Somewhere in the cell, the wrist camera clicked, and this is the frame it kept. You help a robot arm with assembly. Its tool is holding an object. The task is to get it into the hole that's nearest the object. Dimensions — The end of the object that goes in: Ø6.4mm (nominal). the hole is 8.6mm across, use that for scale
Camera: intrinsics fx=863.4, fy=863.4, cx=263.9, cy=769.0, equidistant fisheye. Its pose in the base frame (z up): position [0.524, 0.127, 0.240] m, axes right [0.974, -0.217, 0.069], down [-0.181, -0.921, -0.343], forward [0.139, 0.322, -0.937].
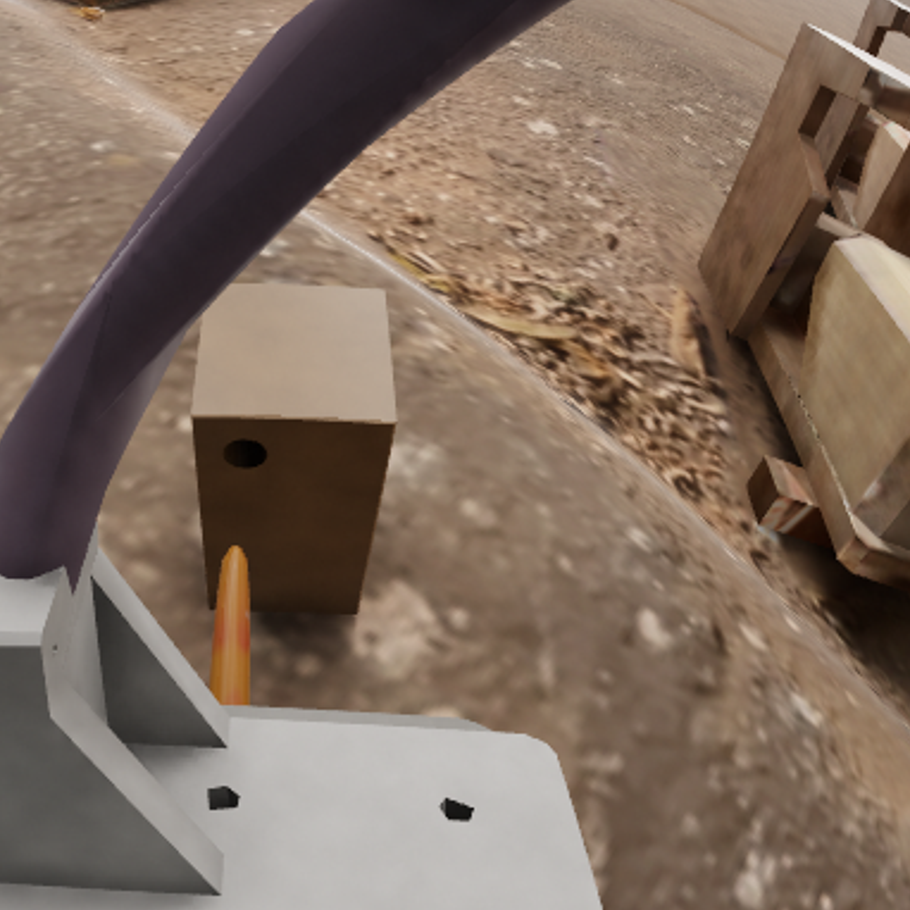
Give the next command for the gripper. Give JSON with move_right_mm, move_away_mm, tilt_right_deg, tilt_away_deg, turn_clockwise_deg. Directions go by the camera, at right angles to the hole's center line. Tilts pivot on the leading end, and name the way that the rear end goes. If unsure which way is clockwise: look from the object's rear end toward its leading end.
{"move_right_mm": 0.7, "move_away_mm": -2.1, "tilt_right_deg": 0, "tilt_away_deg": -9, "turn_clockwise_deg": 0}

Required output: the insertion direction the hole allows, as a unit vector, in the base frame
[0.25, 0.97, 0.00]

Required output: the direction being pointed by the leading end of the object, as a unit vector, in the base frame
[0.23, 0.96, 0.16]

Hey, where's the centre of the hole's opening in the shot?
(244, 454)

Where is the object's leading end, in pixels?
(235, 548)

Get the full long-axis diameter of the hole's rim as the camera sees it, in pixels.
45 px

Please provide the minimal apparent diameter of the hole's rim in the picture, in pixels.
29 px

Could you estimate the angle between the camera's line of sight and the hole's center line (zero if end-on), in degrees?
49 degrees

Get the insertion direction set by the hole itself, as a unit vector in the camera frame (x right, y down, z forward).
[0.03, -0.94, 0.35]

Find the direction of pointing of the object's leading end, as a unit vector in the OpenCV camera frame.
[0.03, -0.98, 0.19]

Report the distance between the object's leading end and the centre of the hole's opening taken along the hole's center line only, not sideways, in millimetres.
21.2 mm

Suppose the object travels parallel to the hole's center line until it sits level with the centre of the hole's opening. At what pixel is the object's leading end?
(240, 460)

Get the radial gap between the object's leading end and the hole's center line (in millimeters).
2.2 mm
